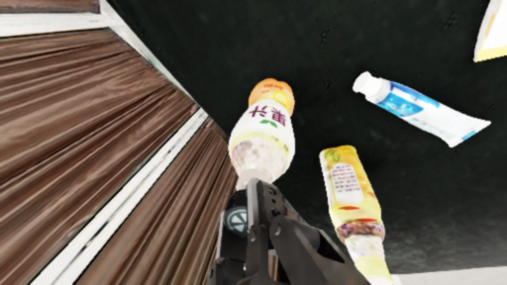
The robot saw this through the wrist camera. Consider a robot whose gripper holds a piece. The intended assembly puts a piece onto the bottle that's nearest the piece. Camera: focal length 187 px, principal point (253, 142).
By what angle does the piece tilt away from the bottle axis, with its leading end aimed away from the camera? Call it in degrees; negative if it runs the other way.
+8
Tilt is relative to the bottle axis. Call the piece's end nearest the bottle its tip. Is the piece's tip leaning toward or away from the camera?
It's leaning away from the camera.
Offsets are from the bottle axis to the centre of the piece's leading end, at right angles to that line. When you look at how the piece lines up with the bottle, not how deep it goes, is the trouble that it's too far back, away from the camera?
Yes
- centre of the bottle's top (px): (251, 192)
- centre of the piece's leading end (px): (249, 205)
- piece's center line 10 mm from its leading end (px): (246, 216)
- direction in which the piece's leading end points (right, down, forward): [0.14, -0.45, 0.88]
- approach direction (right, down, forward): [0.17, -0.57, 0.80]
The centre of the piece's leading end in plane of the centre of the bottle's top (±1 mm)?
no
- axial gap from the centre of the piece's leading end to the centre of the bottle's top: 10.5 mm
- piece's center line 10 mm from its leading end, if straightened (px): (246, 217)
